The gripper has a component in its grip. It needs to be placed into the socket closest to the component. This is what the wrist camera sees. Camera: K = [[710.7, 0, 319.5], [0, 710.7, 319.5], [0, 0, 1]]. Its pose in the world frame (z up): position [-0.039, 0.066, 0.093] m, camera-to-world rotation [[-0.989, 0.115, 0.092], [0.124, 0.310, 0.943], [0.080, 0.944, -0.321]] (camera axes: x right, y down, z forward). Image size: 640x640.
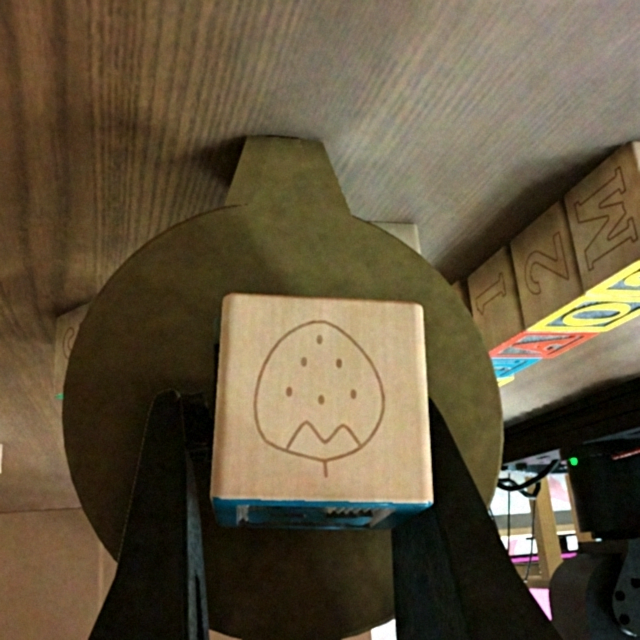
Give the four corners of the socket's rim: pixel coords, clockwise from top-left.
(213, 316), (373, 321), (388, 483), (215, 489)
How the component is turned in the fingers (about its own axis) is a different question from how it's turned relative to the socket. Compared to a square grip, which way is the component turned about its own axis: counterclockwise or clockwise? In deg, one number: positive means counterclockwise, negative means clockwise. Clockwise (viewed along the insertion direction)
-1
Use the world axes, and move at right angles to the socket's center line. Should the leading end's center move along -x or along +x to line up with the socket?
-x
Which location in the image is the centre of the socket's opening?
(300, 399)
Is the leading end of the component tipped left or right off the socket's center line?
Right
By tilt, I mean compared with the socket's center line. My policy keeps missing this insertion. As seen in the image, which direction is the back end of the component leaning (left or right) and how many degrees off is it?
Left, 8 degrees
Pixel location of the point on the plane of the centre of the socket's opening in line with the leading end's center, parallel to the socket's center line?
(292, 452)
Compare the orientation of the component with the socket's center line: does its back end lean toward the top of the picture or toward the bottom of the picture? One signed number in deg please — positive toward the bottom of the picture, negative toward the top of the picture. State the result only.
-3
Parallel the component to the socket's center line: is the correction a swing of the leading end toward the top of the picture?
Yes
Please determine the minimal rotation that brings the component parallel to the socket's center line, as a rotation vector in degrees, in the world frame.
[-3, 1, -8]
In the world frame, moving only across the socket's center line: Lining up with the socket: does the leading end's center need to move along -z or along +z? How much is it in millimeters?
-z, 10.5 mm
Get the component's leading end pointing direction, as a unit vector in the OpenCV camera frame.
[-0.11, 0.39, 0.92]
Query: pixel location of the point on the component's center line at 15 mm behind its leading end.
(314, 420)
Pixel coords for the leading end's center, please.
(306, 441)
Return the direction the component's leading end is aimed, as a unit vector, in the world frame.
[0.23, 0.97, 0.06]
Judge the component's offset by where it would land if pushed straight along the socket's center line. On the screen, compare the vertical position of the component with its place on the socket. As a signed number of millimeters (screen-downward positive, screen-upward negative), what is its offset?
+10.7 mm
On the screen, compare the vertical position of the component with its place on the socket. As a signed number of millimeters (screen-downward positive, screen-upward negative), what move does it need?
-10.7 mm
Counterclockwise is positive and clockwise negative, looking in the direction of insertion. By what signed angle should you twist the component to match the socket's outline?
+4°
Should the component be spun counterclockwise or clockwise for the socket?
Counterclockwise
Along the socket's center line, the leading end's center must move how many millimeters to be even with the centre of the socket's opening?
12.0 mm
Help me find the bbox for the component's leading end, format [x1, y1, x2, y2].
[216, 359, 391, 530]
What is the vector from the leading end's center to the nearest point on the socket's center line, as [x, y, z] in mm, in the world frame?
[-2.2, 0.9, -10.5]
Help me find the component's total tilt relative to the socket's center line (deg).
9°
